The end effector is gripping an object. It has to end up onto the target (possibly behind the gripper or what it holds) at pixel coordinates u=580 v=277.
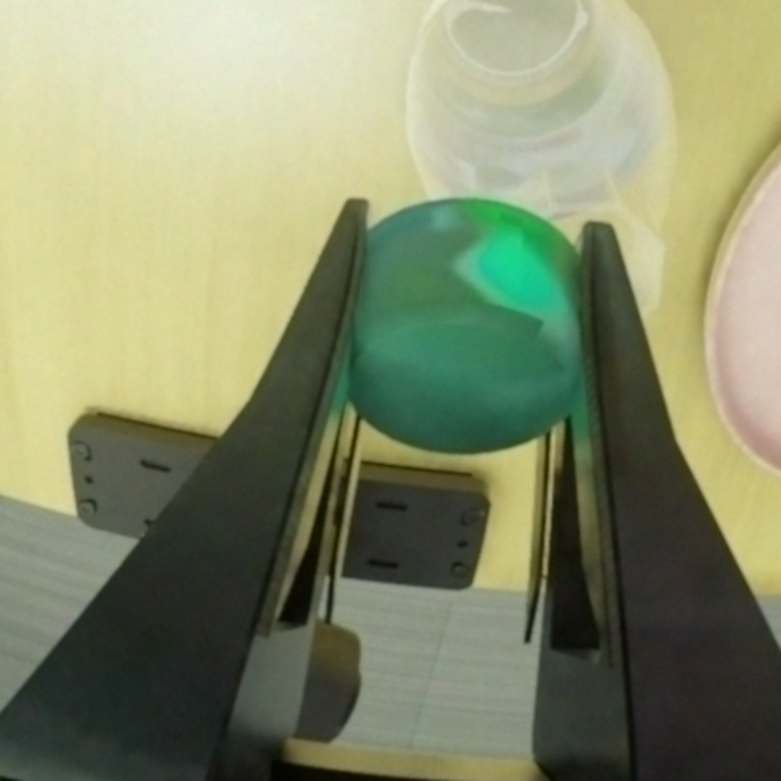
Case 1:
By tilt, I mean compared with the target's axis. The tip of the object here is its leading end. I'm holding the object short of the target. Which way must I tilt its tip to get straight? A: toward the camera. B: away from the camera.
B

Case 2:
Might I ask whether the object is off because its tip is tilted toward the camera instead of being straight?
Yes

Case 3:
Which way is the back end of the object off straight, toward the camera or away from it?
Away from the camera, by 18°.

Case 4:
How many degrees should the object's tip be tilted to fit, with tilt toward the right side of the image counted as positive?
-4°

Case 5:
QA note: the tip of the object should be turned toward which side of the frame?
Left

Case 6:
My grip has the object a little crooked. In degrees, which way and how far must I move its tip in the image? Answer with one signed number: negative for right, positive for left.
4°

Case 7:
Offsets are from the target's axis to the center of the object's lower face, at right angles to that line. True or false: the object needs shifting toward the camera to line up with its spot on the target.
False

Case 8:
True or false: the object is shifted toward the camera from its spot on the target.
True

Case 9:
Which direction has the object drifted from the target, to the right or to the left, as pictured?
It has drifted to the left.

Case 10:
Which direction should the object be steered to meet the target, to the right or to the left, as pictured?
It should be steered to the right.

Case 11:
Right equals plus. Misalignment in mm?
-15.9 mm
